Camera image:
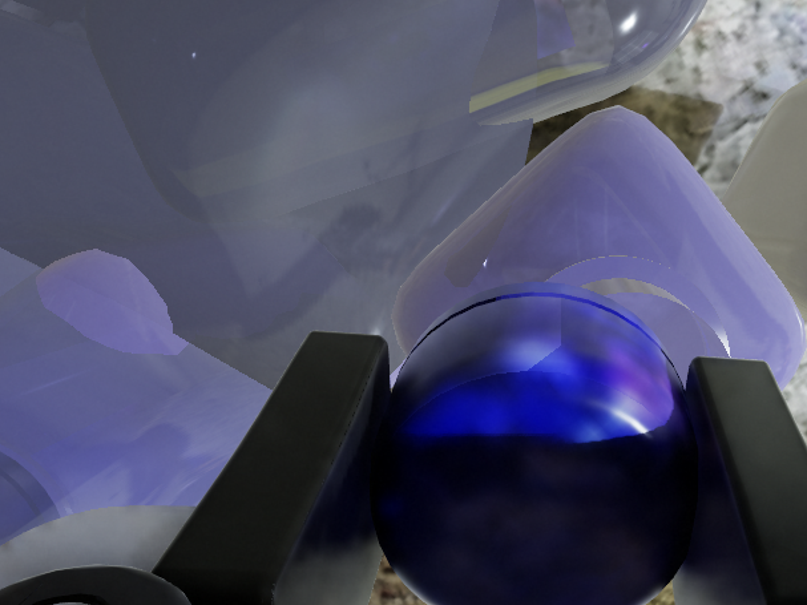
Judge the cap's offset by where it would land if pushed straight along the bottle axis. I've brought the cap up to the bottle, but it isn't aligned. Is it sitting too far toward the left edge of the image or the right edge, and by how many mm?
The left edge, 10 mm

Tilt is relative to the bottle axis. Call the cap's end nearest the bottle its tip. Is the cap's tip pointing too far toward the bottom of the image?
No

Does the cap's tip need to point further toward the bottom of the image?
Yes
